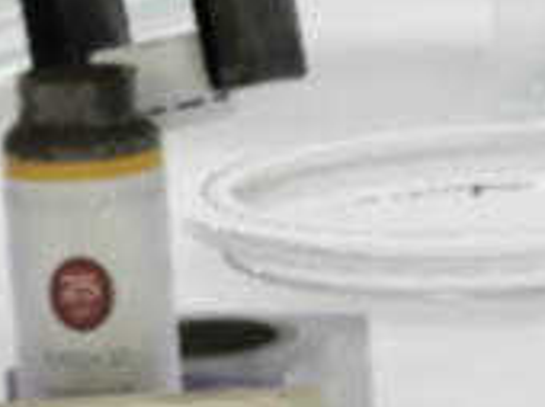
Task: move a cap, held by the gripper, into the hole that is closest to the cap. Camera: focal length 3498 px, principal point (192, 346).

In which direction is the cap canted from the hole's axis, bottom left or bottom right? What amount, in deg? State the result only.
Right, 8°
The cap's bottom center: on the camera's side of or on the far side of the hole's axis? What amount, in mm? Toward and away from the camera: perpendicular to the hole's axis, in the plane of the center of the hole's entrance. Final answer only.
Camera's side, 1.6 mm
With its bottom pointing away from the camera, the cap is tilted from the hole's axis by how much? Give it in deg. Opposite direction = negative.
-7
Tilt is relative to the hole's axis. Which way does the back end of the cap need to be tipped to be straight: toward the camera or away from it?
The back end needs to be tipped toward the camera.
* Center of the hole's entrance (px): (200, 338)
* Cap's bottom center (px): (173, 126)
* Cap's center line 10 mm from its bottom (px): (160, 63)
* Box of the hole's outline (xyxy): [121, 319, 278, 357]
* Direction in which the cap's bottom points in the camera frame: [0.21, 0.97, 0.11]
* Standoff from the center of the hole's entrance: 34.6 mm
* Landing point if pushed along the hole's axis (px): (187, 341)
